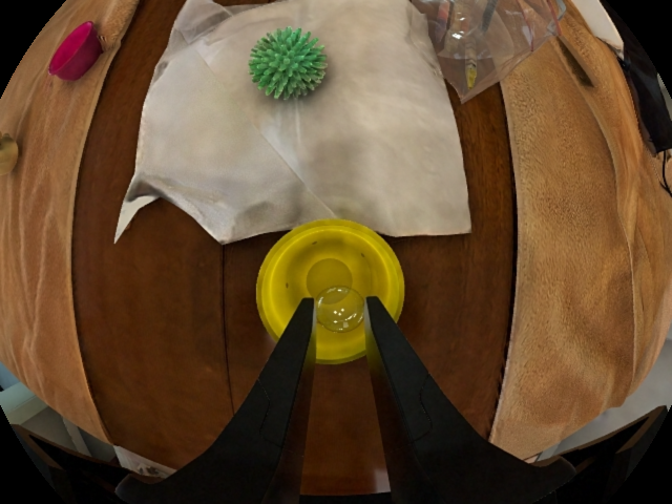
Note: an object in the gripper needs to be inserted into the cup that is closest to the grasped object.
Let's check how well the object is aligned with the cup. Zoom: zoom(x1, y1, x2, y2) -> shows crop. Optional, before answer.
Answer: zoom(190, 190, 440, 440)
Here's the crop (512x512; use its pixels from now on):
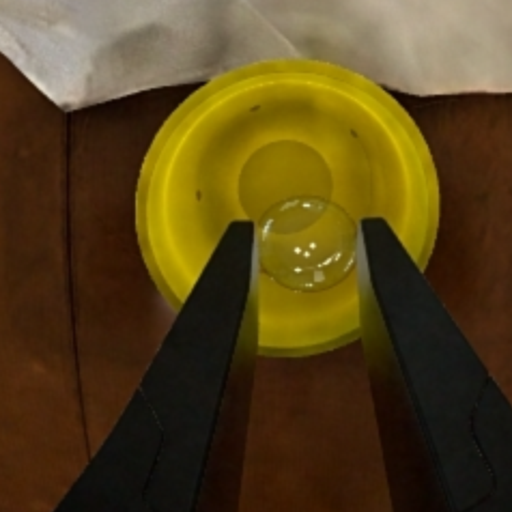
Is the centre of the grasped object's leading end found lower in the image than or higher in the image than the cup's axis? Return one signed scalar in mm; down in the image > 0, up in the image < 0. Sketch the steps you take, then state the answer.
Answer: Leading end at (306, 238), cup at (288, 217)
Gap along the axis ≈ 3.7 mm
Pushed straight in, it lands at (305, 233)
Its miss has a component of 16.4 px down in the image
Scale that way ≈ 5.15 px/mm
Offset = 16.4 / 5.15 = 3.2 mm
=> 3.2
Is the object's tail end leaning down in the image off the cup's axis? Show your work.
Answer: Leading end at (306, 238)
10 mm back along its center line: (311, 263)
If it were straight, that would be at (310, 253)
The difference has a component of 9.7 px down in the image
At about 5.79 px/mm, that's 9.7 / 5.79 = 1.7 mm
Its tail end leans asin(1.7 / 10) = 10° that way, so its leading end points up in the image
=> Yes
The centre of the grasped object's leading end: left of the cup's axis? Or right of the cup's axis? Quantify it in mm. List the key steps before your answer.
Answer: Leading end at (306, 238), cup at (288, 217)
Gap along the axis ≈ 3.7 mm
Pushed straight in, it lands at (305, 233)
Its miss has a component of 16.1 px right
Scale that way ≈ 5.31 px/mm
Offset = 16.1 / 5.31 = 3.0 mm
=> Right, 3.0 mm
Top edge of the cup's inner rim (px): (288, 70)
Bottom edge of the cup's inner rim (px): (289, 348)
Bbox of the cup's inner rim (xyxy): [147, 72, 428, 347]
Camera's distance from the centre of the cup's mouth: 9.8 cm
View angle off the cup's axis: 12 degrees
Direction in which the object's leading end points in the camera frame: [-0.07, -0.21, 0.98]
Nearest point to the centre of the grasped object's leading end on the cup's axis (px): (289, 221)
